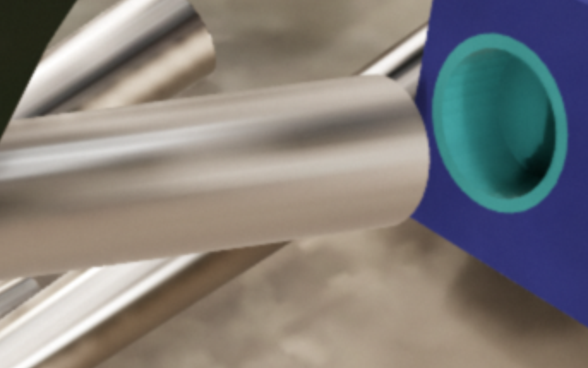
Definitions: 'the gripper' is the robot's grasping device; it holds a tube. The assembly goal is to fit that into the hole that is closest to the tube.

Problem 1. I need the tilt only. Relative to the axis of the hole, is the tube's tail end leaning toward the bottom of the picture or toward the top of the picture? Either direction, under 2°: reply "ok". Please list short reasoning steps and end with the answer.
Leading end at (379, 151)
50 mm back along its center line: (44, 196)
If it were straight, that would be at (59, 233)
The difference has a component of 39.8 px toward the top of the picture
At about 9.02 px/mm, that's 39.8 / 9.02 = 4.4 mm
Its tail end leans asin(4.4 / 50) = 5° that way, so its leading end points toward the bottom of the picture
Answer: up
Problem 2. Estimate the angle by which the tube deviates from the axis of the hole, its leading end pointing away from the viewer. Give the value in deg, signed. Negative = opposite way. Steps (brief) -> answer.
If it were straight, the tube would be seen about 48° from end-on
It's seen about 50° from end-on
Its tail end leans 50 - 48 = 2° away from the viewer, so its leading end points toward the viewer
Answer: -2
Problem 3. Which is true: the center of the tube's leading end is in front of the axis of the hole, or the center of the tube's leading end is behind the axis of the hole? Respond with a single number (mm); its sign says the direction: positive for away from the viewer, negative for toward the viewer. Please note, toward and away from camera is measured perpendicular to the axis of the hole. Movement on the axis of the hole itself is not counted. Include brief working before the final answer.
Leading end at (379, 151), hole at (496, 124)
Gap along the axis ≈ 23.5 mm
Pushed straight in, it lands at (493, 121)
Its miss has a component of 2.2 px away from the viewer
Scale that way ≈ 4.96 px/mm
Offset = 2.2 / 4.96 = 0.4 mm
Answer: +0.4
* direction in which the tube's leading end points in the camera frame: [0.74, -0.20, 0.64]
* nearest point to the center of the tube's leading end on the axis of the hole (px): (382, 154)
